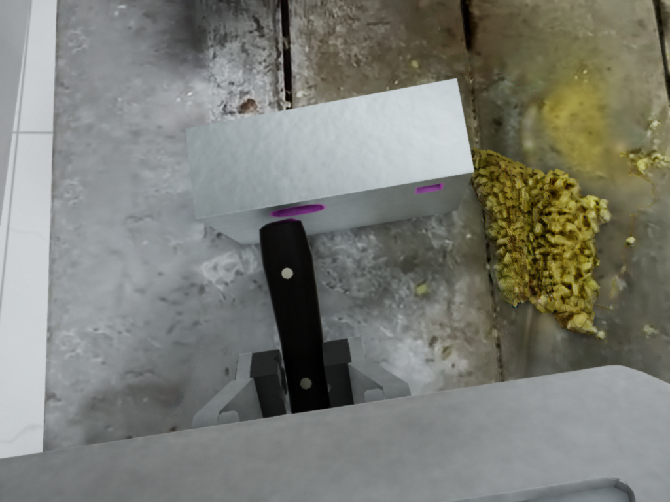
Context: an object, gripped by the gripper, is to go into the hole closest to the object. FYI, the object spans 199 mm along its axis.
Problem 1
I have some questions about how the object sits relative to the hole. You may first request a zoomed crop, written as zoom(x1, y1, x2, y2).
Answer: zoom(170, 170, 380, 380)
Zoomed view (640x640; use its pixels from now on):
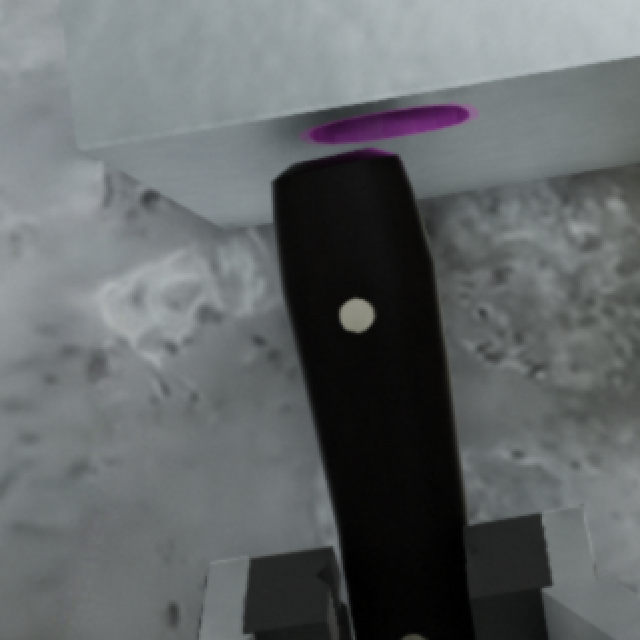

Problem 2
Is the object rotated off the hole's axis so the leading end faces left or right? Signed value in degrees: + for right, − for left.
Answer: -1.0

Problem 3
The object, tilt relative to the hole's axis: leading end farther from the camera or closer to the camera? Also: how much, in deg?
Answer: 10.2° closer

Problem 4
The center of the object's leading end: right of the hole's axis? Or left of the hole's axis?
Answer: left

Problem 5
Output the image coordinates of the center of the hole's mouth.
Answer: [389, 124]

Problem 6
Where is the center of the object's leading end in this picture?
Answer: [339, 152]

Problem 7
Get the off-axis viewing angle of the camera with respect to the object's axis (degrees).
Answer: 87.2

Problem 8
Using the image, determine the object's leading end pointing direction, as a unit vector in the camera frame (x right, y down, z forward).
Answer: [-0.15, -0.99, -0.02]

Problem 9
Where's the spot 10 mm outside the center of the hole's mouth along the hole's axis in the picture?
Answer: [400, 205]

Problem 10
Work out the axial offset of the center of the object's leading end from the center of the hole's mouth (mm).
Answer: 3

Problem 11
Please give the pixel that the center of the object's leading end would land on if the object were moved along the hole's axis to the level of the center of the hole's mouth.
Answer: [336, 132]

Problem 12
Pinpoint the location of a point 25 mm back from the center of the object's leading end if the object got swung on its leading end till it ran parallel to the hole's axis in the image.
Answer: [365, 358]
